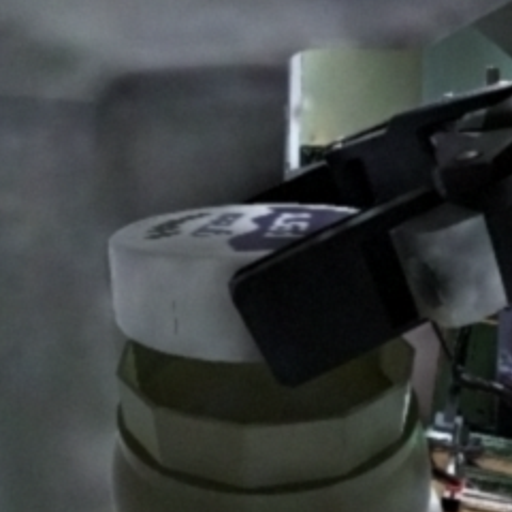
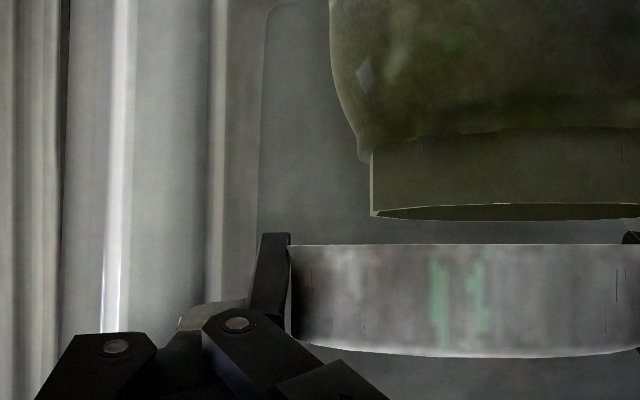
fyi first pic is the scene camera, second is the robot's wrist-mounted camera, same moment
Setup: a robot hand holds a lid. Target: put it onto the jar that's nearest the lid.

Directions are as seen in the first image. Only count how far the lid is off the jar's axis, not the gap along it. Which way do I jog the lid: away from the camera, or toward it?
toward
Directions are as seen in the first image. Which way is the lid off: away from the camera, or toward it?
away
